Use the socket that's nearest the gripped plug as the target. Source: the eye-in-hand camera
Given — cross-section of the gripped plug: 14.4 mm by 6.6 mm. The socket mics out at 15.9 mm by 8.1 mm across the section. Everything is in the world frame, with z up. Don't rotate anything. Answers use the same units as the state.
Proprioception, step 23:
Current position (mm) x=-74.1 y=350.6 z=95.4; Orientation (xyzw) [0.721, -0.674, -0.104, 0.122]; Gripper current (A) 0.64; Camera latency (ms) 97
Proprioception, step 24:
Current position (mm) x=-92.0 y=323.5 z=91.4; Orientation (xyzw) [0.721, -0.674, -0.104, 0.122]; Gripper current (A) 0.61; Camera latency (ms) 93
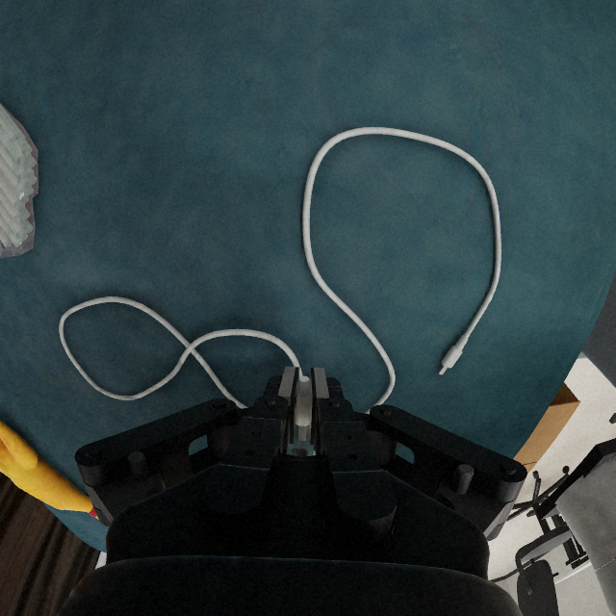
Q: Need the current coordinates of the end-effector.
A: x=-92.0 y=323.5 z=91.4
